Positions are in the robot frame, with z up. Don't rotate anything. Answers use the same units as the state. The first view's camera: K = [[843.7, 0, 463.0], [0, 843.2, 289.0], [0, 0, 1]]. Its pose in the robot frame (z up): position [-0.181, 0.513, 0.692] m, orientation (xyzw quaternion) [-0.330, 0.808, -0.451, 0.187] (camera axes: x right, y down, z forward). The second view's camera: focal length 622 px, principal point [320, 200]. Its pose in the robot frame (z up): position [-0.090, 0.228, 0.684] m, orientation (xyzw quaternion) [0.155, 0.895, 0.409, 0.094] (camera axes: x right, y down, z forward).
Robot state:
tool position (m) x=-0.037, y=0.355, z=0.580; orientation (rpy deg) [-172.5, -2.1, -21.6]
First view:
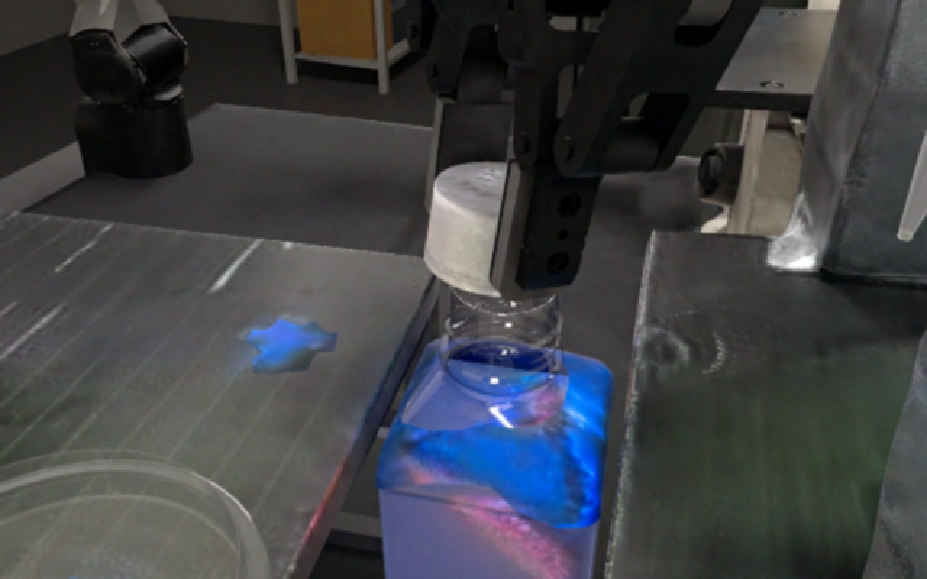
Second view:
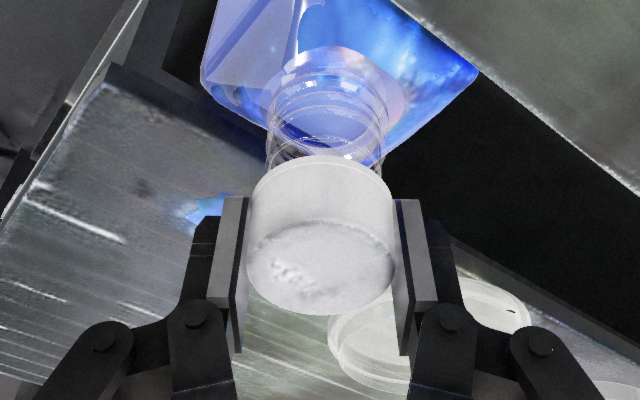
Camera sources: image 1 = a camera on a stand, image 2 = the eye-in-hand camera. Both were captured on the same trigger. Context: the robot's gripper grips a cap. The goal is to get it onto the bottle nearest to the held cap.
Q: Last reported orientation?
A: [-172.5, -2.1, -21.6]
